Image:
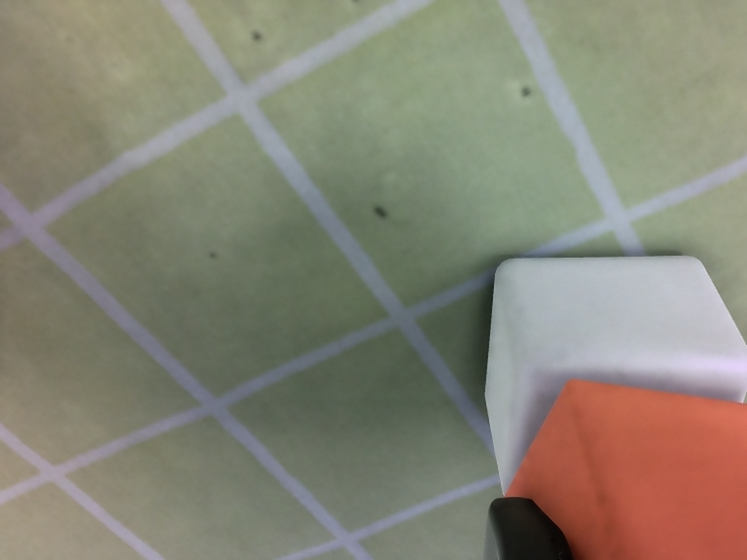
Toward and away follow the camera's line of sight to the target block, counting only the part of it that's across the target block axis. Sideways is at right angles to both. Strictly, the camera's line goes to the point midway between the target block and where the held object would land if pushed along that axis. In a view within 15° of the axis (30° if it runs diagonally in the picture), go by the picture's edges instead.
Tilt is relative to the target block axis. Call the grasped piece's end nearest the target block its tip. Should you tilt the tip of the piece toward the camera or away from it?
away

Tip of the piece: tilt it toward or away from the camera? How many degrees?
Away, 5°

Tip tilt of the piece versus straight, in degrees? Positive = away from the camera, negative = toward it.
-5°

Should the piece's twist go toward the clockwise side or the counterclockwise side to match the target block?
counterclockwise

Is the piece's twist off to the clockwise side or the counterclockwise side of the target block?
clockwise

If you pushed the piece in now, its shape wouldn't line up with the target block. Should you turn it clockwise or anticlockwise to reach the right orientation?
Turn it anticlockwise.
